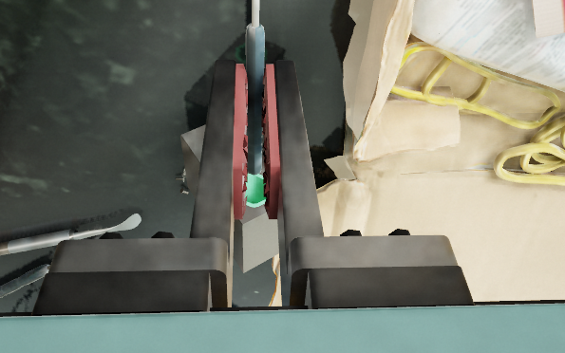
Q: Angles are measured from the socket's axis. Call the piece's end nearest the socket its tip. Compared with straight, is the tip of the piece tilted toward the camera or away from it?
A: The tip is tilted 5° toward the camera.
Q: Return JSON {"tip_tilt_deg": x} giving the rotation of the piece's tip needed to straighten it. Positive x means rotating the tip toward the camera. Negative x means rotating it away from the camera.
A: {"tip_tilt_deg": -5}
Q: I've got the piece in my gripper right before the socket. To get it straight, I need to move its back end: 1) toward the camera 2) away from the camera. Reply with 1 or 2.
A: 1
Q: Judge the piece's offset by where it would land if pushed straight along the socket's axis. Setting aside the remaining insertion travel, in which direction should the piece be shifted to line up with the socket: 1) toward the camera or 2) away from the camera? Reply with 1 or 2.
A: 1
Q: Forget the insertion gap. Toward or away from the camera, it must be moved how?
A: Toward the camera
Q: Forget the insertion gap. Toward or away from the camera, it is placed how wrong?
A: Too far away from the camera
